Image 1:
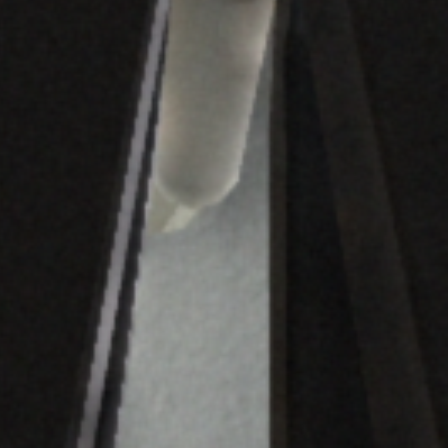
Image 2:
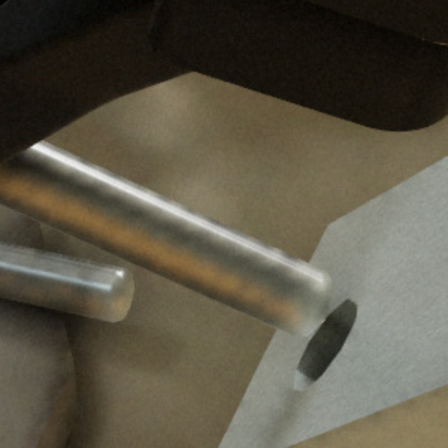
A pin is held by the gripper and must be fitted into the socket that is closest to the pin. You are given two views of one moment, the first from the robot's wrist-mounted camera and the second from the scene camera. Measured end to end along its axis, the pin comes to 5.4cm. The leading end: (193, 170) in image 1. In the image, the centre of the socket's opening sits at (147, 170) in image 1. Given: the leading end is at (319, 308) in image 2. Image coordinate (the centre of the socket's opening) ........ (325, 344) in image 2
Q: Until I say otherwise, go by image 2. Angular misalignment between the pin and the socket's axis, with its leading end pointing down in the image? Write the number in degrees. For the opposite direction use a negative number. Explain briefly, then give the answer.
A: Leading end at (319, 308)
30 mm back along its center line: (51, 186)
If it were straight, that would be at (65, 145)
The difference has a component of 42.2 px down in the image
At about 10.51 px/mm, that's 42.2 / 10.51 = 4.0 mm
Its back end leans asin(4.0 / 30) = 8° that way, so its leading end points up in the image
Answer: -8
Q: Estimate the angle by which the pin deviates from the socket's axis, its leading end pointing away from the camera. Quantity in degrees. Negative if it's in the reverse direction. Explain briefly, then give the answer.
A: If it were straight, the pin would be seen about 75° from end-on
It's seen about 69° from end-on
Its back end leans 75 - 69 = 6° closer to the camera, so its leading end points farther from the camera
Answer: +6
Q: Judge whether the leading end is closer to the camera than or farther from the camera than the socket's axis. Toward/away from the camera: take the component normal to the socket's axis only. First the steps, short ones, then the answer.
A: Image 2: leading end at (319, 308), socket at (325, 344)
Image 1: leading end at (193, 170), socket at (147, 170)
Let g be the gap along the axis, d the offset away from image 2's camera, and s the offset downward in image 2
s ≈ -2.7 mm
In image 2 it looks 2.4 mm out along the axis: 0.96 g + 0.28 d = 2.4
In image 1 it looks 1.9 mm out along the axis: 0.38 g + 0.89 d + 0.26 s = 1.9
Solving: g = 1.9 mm, d = 2.1 mm
Answer: farther
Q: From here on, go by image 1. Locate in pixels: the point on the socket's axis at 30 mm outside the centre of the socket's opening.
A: (234, 25)
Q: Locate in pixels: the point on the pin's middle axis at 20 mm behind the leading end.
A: (207, 71)
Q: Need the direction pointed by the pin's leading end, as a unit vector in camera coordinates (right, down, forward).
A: [-0.07, 0.50, 0.86]
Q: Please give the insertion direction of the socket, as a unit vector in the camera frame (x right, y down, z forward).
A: [-0.23, 0.47, 0.85]
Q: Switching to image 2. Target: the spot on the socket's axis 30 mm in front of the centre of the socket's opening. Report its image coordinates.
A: (70, 181)
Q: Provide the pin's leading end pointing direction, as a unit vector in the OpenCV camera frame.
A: [0.87, 0.37, 0.33]
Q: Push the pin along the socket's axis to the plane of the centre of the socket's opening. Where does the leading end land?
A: (335, 318)
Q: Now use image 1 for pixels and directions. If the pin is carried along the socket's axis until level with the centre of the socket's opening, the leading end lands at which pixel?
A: (188, 178)
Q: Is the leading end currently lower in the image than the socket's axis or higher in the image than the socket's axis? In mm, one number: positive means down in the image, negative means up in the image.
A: +0.4
